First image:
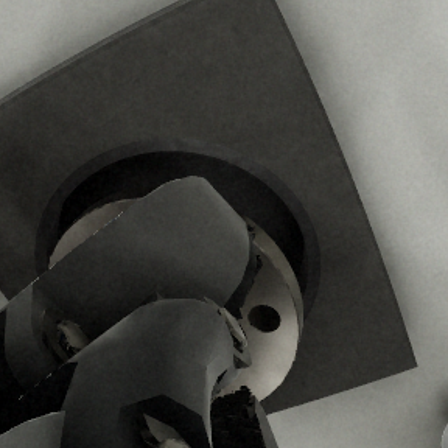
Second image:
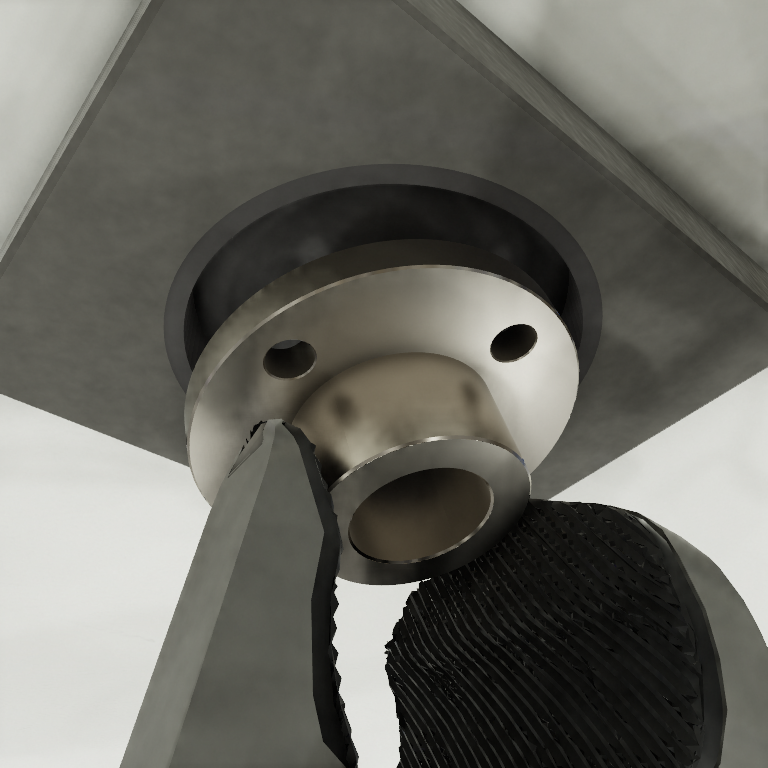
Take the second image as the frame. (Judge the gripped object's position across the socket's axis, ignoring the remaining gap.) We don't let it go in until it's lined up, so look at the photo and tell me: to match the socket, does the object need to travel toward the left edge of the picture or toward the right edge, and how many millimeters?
Toward the right edge, 0.9 mm
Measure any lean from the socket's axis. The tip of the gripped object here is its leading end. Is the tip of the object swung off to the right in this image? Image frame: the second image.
No.
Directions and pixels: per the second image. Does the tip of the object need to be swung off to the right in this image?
Yes.
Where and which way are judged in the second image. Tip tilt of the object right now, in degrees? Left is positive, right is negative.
+11.9°
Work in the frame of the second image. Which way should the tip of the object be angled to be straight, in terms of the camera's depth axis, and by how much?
Toward the camera, 3.9°
